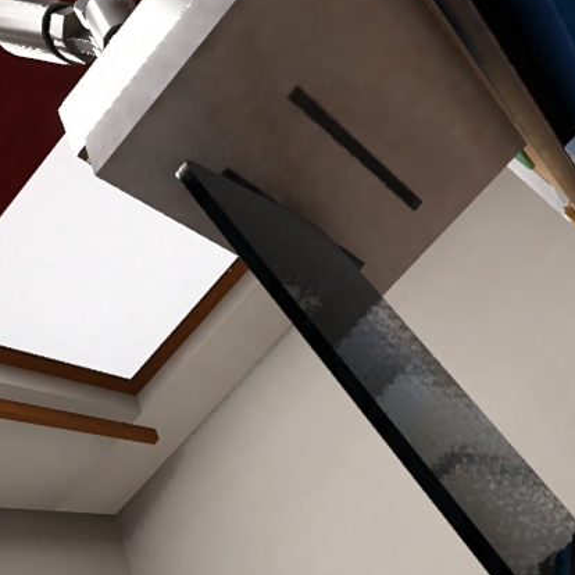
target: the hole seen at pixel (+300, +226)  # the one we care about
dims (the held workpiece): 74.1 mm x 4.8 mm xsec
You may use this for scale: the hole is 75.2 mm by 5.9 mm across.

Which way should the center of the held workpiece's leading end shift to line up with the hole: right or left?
right
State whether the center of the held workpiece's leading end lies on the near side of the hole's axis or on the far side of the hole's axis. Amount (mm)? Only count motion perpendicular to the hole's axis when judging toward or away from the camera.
near side, 27 mm
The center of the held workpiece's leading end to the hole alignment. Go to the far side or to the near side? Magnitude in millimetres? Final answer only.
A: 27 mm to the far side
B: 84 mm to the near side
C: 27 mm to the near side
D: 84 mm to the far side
A
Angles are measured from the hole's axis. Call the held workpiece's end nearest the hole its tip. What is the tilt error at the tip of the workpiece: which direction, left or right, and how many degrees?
Left, 6.4°
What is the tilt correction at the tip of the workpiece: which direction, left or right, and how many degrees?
Right, 6.4°
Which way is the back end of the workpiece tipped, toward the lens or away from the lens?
Away from the lens
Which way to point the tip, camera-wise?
Away from the camera.
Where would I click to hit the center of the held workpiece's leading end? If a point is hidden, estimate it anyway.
[257, 201]
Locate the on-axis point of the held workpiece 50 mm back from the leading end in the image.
[340, 300]
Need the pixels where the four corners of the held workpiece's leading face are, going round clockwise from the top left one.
[184, 156], [318, 225], [310, 233], [174, 169]
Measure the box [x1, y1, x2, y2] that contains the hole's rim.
[216, 166, 366, 273]
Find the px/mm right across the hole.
2.6
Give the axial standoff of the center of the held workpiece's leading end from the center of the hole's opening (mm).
13 mm
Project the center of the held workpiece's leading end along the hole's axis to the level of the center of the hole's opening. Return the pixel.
[246, 183]
